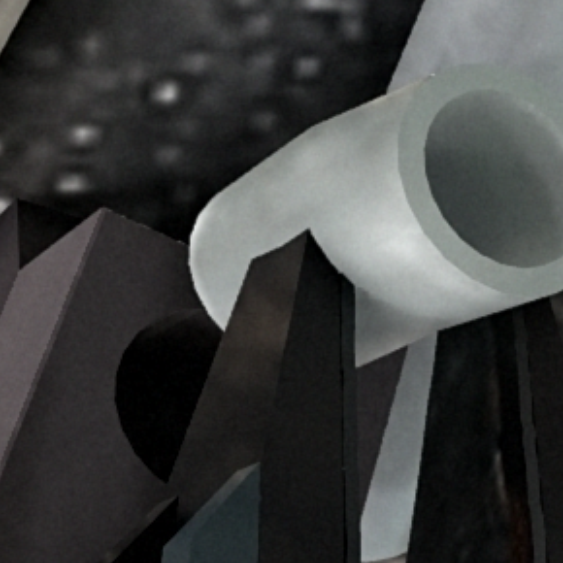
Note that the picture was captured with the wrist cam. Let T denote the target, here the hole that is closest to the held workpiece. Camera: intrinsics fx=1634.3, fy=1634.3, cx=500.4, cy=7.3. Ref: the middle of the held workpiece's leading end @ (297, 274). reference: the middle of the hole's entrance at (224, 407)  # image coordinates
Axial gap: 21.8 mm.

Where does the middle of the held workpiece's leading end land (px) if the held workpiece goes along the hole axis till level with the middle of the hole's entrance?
(206, 322)
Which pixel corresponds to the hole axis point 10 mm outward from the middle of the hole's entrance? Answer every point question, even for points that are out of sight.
(265, 390)
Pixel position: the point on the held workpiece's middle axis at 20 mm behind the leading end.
(401, 226)
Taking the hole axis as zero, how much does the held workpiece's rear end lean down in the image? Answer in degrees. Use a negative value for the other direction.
+1
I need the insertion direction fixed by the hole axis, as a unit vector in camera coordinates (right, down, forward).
[-0.52, 0.35, 0.78]
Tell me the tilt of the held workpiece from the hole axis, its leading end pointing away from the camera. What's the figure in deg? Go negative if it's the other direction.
+1
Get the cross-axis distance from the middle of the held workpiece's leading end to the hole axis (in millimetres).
9
